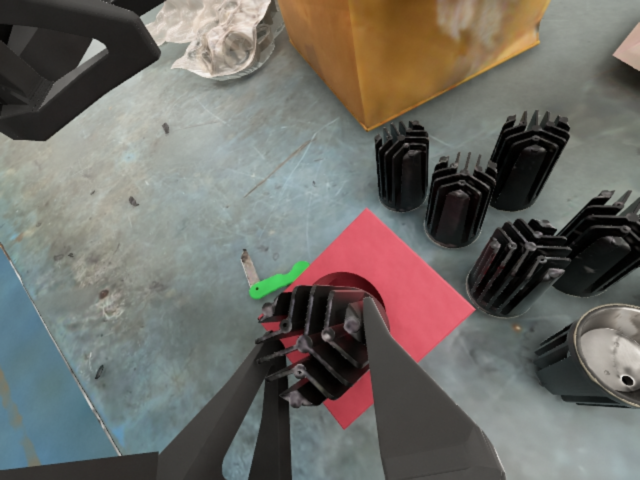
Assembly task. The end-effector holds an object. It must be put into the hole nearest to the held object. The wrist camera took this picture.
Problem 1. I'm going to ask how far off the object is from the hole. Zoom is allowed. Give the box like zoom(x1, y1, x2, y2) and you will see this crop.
zoom(250, 230, 430, 410)
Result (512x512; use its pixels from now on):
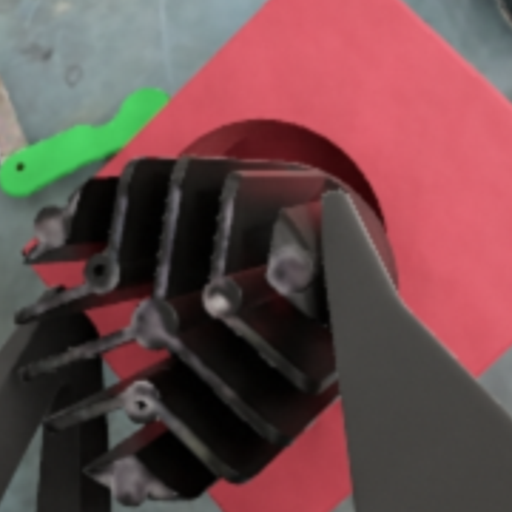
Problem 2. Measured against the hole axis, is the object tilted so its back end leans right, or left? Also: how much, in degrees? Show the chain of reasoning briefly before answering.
Leading end at (278, 280)
50 mm back along its center line: (209, 304)
If it were straight, that would be at (213, 324)
The difference has a component of 3.8 px left
At about 6.19 px/mm, that's 3.8 / 6.19 = 0.6 mm
Its back end leans asin(0.6 / 50) = 1° that way, so its leading end points right
Final answer: 1° left
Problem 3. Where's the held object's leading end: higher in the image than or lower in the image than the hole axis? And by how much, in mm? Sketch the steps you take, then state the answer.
Leading end at (278, 280), hole at (261, 243)
Gap along the axis ≈ 1.7 mm
Pushed straight in, it lands at (280, 279)
Its miss has a component of 35.3 px down in the image
Scale that way ≈ 4.84 px/mm
Offset = 35.3 / 4.84 = 7.3 mm
Final answer: 7.3 mm lower
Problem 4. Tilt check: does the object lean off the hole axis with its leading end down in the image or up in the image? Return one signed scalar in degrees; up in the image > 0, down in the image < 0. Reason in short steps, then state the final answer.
Leading end at (278, 280)
50 mm back along its center line: (209, 304)
If it were straight, that would be at (213, 324)
The difference has a component of 19.4 px up in the image
At about 6.67 px/mm, that's 19.4 / 6.67 = 2.9 mm
Its back end leans asin(2.9 / 50) = 3° that way, so its leading end points down in the image
Final answer: -3
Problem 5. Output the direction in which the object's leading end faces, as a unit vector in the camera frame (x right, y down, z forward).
[0.30, 0.20, 0.93]
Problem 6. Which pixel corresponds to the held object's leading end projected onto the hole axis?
(259, 244)
